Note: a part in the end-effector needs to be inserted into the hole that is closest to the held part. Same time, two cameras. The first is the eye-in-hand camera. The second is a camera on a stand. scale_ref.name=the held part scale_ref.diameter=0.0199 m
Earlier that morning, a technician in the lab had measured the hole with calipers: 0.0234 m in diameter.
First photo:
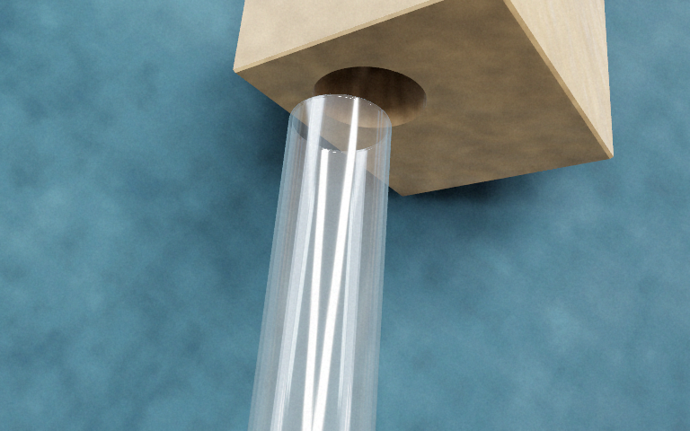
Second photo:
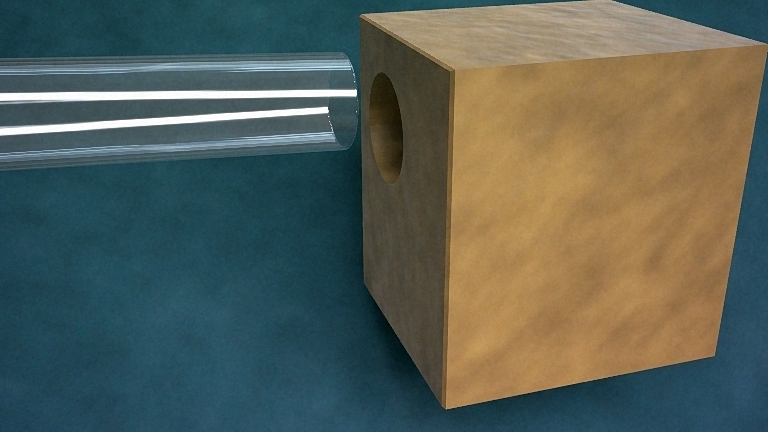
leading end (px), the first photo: (340, 124)
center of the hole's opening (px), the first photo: (369, 99)
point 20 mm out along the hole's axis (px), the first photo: (361, 189)
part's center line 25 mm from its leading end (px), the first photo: (329, 241)
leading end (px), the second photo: (342, 101)
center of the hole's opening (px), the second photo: (385, 128)
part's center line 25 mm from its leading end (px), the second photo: (220, 106)
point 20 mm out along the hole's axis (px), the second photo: (290, 138)
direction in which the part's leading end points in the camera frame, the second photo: [0.93, -0.09, 0.35]
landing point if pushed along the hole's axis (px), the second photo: (382, 97)
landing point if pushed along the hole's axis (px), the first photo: (344, 87)

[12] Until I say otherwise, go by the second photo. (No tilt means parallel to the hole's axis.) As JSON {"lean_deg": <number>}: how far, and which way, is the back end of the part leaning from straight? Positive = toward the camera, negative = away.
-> {"lean_deg": 4}

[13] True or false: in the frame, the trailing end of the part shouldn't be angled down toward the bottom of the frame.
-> False

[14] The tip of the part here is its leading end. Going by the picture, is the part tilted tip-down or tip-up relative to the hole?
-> tip-down
